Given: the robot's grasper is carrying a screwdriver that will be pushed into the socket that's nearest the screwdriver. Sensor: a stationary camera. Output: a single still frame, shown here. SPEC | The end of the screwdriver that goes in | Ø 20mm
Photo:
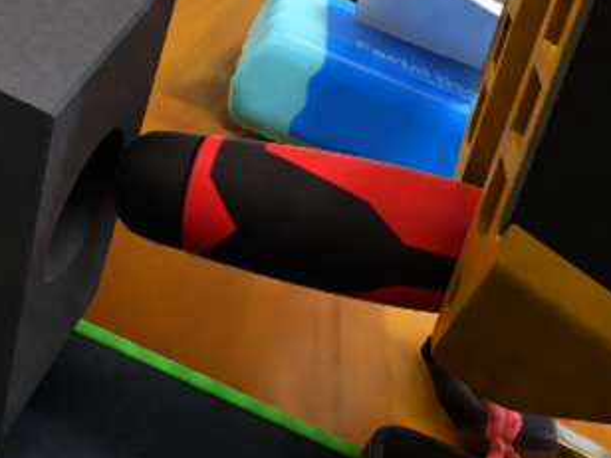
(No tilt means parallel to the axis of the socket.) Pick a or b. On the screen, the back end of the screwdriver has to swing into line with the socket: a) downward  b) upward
a
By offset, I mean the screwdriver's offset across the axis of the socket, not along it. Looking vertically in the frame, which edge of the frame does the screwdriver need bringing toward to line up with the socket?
The bottom edge
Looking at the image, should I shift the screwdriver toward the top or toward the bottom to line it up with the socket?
Shift it toward the bottom of the image.
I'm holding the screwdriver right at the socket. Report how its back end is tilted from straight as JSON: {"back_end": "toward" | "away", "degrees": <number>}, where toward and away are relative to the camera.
{"back_end": "toward", "degrees": 8}
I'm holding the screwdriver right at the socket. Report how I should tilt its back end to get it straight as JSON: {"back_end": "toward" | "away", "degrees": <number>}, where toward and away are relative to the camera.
{"back_end": "away", "degrees": 8}
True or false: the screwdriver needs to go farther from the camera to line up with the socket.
False
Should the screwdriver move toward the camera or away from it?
toward
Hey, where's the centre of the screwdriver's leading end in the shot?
[119, 176]
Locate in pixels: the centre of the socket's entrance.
[85, 205]
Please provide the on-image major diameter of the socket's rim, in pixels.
169
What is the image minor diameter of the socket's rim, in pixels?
35
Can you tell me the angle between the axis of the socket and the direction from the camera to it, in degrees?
78
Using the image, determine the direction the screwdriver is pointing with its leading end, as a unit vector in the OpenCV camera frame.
[-0.96, -0.23, 0.14]
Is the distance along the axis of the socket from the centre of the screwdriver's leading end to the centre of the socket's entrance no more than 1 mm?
Yes
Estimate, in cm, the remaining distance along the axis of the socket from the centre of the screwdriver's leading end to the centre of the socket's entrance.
0.09 cm
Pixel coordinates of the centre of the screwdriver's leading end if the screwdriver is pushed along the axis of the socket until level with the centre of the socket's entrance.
[113, 174]
